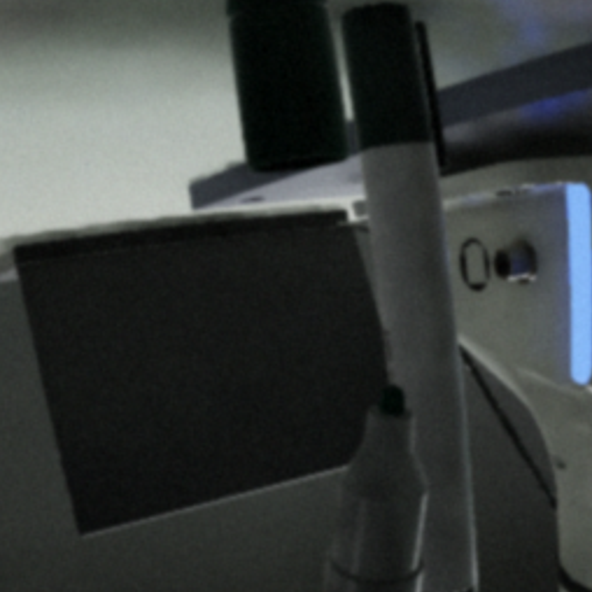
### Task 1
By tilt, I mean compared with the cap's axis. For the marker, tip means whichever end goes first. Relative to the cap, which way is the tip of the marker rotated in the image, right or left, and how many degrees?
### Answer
Right, 11.0 degrees
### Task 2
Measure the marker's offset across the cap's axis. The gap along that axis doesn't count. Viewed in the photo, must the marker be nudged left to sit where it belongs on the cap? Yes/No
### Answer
Yes
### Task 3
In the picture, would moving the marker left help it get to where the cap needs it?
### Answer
Yes
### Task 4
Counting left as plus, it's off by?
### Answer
-9.5 mm
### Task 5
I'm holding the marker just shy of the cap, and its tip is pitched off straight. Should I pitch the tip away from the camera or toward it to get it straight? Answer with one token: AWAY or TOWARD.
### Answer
AWAY
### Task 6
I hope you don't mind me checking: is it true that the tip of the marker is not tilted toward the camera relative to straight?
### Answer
No
